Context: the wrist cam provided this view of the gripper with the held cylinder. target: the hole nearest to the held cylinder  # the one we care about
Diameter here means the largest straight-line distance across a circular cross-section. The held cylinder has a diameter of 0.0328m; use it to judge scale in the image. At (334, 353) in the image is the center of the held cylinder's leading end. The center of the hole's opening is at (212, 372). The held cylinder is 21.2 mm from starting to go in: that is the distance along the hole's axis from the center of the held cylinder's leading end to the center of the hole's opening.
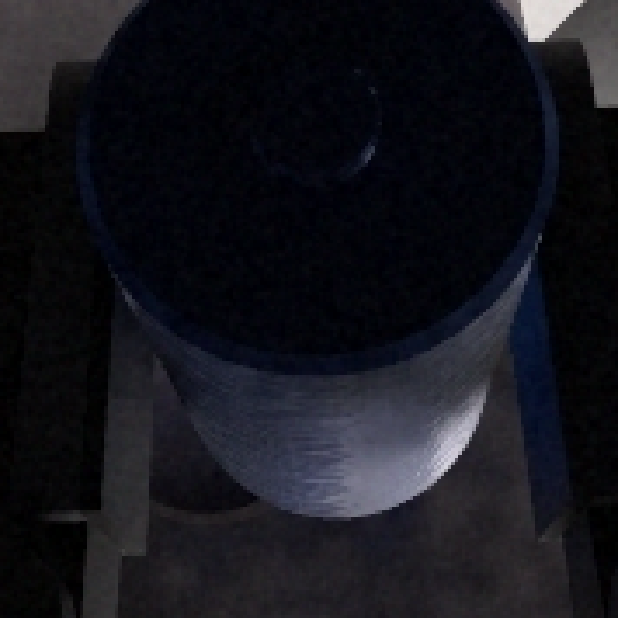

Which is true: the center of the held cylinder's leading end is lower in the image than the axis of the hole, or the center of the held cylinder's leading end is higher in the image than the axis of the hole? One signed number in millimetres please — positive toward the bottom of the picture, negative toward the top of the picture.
-1.5
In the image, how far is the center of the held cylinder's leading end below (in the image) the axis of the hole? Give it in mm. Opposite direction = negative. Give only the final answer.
-1.5
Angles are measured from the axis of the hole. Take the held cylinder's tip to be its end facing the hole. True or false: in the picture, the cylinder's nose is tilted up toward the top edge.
False
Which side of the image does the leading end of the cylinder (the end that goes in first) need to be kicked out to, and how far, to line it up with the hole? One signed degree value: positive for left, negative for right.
7°
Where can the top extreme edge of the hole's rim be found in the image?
(214, 231)
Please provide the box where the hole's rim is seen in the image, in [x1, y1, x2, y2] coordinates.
[72, 232, 348, 523]
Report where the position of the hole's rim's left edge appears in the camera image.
(72, 372)
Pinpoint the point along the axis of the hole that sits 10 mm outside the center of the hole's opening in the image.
(213, 370)
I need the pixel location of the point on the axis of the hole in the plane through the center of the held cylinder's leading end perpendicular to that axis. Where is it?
(216, 368)
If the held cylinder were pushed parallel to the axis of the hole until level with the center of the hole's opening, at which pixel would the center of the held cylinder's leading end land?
(315, 359)
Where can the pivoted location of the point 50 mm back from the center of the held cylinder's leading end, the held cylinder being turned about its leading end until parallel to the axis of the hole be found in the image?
(413, 326)
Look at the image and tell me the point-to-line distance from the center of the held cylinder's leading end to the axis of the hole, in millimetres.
12.7 mm
